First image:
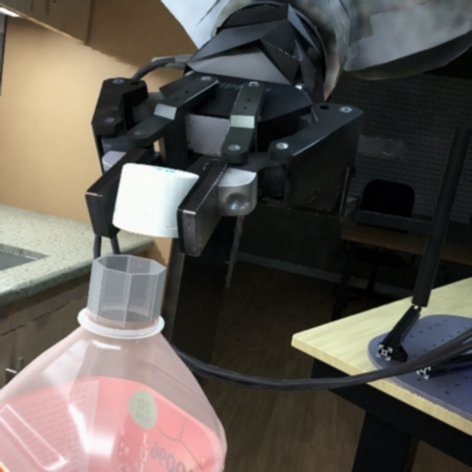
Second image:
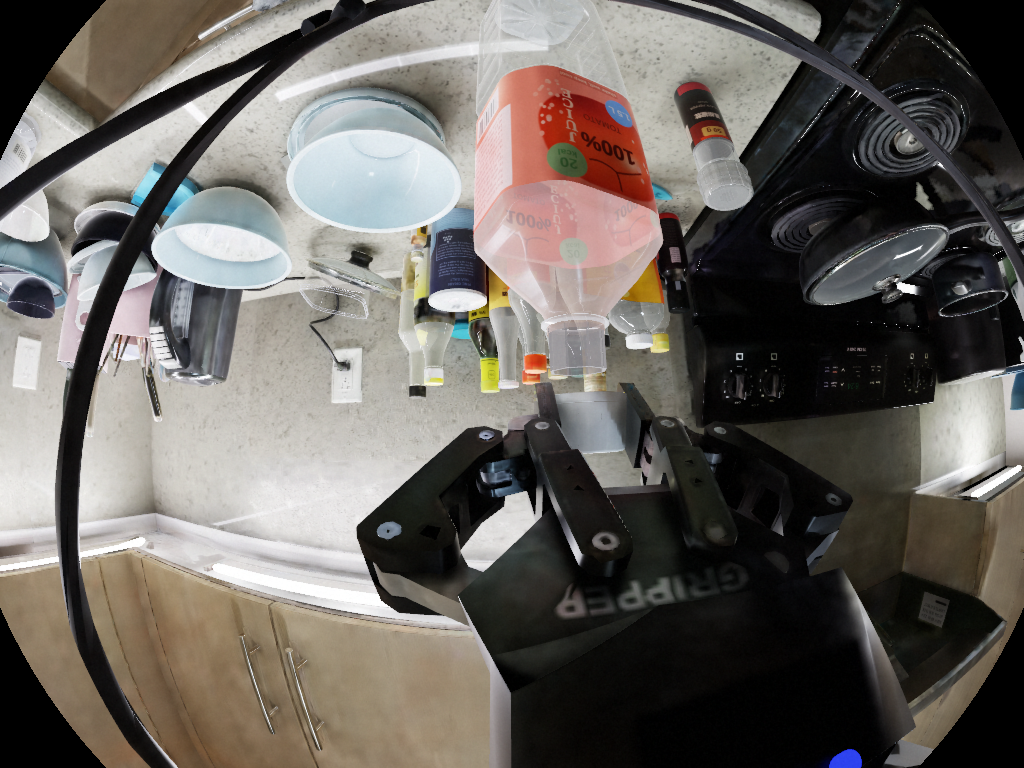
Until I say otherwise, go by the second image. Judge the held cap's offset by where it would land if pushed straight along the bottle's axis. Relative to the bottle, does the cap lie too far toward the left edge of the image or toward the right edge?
It lies too far toward the right edge.
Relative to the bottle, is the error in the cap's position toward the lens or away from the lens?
Toward the lens
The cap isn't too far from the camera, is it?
No, it isn't.
